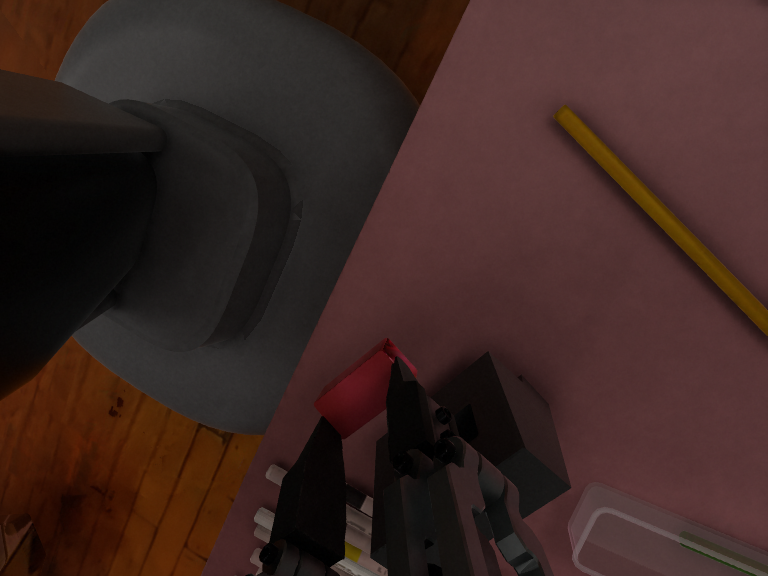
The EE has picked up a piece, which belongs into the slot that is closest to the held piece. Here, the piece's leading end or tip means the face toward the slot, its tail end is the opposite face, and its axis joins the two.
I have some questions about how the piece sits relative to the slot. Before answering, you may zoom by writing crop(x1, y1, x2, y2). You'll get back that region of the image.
crop(300, 340, 520, 560)
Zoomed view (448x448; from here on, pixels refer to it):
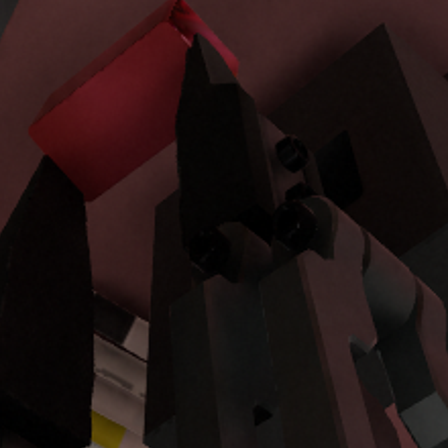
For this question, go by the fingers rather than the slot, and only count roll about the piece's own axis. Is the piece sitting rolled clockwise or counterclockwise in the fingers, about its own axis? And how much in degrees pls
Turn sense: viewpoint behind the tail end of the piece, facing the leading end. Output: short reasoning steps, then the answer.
Across its leading end, its midline runs from (96, 186) to (239, 79)
Square in the fingers, that would run from (96, 187) to (239, 78)
So it's rolled about 1° clockwise
=> Clockwise, 1 degree
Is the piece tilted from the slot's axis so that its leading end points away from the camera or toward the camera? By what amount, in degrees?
Toward, 9 degrees
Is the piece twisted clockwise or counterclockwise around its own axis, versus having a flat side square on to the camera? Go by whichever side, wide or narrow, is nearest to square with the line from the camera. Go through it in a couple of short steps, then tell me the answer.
Across its leading end, its midline runs from (96, 186) to (239, 79)
Square to the camera, that would run from (93, 205) to (235, 66)
So it's rolled about 27° clockwise
=> Clockwise
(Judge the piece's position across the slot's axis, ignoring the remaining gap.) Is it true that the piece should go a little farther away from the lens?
Yes
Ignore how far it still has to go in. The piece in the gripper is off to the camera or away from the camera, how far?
To the camera, 3.0 mm.
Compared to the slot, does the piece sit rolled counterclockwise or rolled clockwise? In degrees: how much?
0 degrees
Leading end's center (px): (166, 134)
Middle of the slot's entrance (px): (277, 218)
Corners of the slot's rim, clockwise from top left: (204, 238), (347, 127), (364, 194), (205, 311)
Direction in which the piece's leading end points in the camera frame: [0.66, 0.75, 0.07]
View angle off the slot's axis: 57 degrees
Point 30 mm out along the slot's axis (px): (178, 139)
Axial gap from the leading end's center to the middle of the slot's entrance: 34.2 mm
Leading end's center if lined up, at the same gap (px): (163, 127)
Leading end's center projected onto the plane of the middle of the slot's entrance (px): (281, 226)
